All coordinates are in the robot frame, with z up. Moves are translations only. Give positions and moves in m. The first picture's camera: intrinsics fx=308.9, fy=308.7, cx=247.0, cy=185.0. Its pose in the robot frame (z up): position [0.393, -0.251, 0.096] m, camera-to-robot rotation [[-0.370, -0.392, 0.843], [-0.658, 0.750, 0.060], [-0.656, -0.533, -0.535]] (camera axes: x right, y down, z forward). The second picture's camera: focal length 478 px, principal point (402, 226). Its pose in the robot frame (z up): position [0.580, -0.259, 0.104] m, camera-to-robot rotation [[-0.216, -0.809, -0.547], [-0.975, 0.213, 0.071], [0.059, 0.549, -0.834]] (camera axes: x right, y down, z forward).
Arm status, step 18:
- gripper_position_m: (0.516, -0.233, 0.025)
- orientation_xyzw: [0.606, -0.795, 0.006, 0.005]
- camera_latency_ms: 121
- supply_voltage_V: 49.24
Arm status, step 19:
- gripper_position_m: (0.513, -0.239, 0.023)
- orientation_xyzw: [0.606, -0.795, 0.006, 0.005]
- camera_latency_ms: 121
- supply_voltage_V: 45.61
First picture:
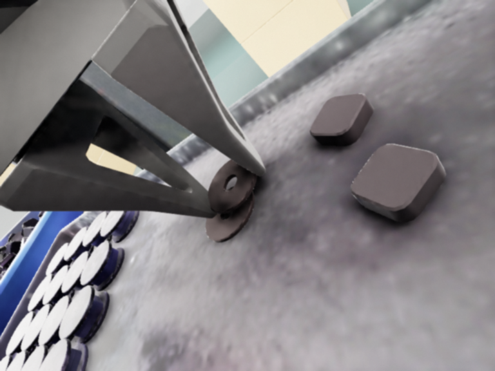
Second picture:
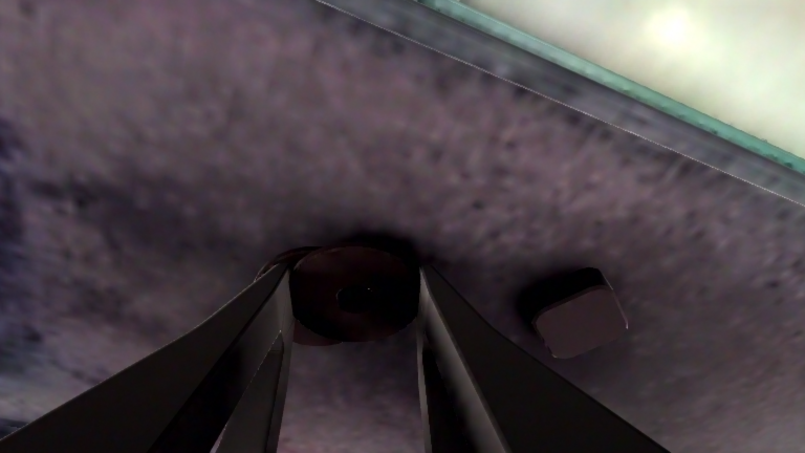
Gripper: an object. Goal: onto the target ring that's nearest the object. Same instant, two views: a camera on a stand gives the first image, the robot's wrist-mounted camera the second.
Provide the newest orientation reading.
[0.606, -0.795, 0.006, 0.005]

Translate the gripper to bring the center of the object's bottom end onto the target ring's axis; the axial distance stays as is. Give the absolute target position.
(0.509, -0.228, 0.023)
